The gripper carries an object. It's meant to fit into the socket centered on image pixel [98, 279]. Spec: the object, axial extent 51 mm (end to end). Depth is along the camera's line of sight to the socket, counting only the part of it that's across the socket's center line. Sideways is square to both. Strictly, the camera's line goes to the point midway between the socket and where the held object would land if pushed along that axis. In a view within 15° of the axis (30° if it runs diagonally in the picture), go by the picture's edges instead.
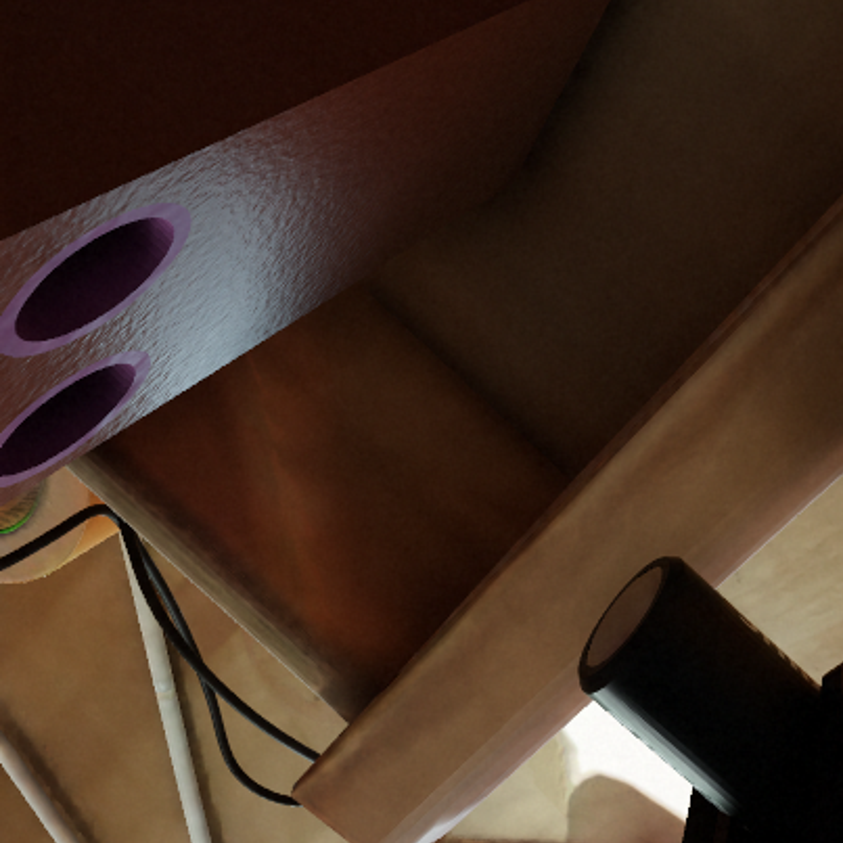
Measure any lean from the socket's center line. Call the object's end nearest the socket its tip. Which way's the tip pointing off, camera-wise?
Toward the camera.
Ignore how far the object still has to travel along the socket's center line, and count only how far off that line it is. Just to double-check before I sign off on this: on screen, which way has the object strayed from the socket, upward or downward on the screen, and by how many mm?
Upward, 8.6 mm
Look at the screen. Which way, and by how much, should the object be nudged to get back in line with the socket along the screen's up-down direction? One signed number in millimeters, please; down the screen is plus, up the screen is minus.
+8.6 mm
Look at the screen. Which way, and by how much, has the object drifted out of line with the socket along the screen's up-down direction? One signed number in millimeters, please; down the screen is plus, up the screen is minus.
-8.6 mm
